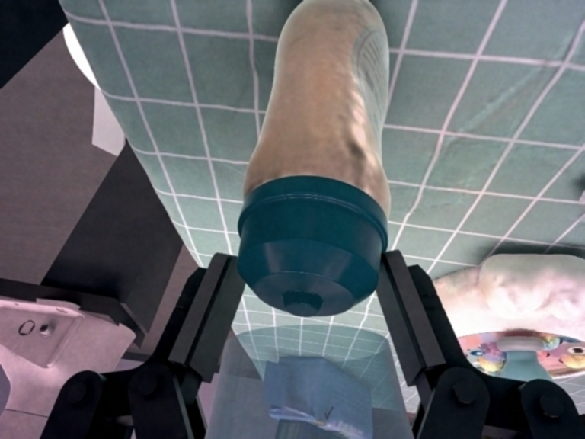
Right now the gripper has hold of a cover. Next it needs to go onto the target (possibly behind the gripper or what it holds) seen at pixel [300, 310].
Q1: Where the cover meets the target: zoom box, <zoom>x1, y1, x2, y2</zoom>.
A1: <zoom>220, 209, 450, 439</zoom>
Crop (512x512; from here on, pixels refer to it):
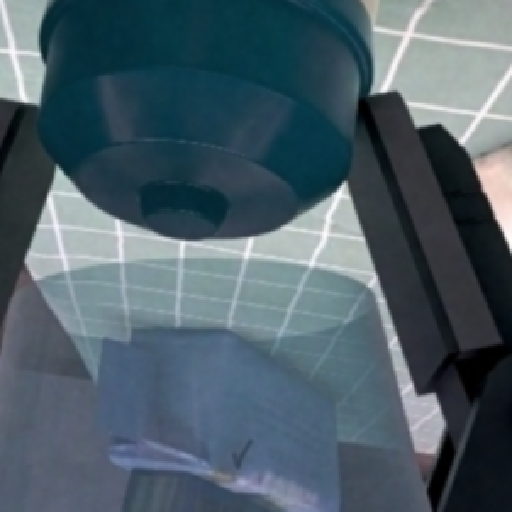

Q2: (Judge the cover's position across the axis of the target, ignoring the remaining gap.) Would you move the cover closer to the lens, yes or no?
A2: Yes

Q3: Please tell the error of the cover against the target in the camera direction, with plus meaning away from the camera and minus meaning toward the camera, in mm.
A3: +9.3 mm

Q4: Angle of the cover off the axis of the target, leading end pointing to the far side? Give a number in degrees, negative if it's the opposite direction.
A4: -4

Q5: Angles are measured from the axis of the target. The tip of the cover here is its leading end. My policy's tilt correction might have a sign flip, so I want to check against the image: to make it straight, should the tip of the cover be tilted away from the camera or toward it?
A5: The tip should be tilted away from the camera.

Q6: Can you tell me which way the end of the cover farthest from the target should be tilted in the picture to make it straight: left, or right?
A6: Left

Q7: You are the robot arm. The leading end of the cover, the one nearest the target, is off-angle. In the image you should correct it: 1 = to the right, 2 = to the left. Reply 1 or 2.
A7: 1
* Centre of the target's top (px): (179, 226)
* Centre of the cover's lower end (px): (192, 308)
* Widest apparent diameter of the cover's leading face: 367 px
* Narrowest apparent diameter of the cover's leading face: 86 px
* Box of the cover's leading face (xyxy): [10, 257, 377, 343]
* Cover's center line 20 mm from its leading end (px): (195, 480)
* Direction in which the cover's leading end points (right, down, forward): [0.00, -0.85, 0.52]
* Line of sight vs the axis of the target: 68°
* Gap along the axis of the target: 7.2 mm
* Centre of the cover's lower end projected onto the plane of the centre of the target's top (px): (199, 256)
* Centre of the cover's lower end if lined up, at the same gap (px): (170, 281)
